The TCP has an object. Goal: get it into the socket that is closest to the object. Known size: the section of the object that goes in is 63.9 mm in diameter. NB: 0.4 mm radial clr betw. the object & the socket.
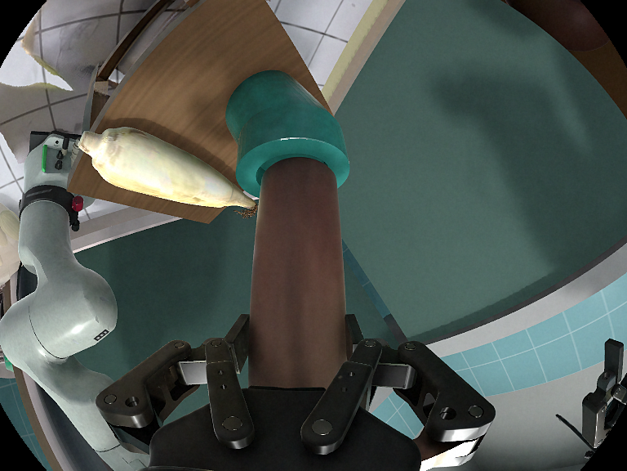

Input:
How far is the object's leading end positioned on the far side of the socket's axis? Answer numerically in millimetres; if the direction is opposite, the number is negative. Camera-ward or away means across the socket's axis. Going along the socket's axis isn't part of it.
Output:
-0.8
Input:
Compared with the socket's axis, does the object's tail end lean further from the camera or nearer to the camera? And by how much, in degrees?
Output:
nearer, 7°
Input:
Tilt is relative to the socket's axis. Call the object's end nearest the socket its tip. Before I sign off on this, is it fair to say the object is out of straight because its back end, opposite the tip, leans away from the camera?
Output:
No
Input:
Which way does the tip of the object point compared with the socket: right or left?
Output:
Right
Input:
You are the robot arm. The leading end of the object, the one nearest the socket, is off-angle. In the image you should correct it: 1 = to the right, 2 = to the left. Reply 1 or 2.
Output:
2
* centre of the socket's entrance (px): (293, 176)
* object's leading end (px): (299, 181)
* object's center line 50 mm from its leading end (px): (298, 233)
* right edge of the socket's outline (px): (330, 174)
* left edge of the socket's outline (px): (256, 180)
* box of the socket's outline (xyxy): [255, 153, 330, 194]
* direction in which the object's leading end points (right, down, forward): [-0.02, -0.90, 0.44]
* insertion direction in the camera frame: [-0.09, -0.94, 0.33]
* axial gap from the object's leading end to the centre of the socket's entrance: 5.8 mm
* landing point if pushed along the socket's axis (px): (298, 175)
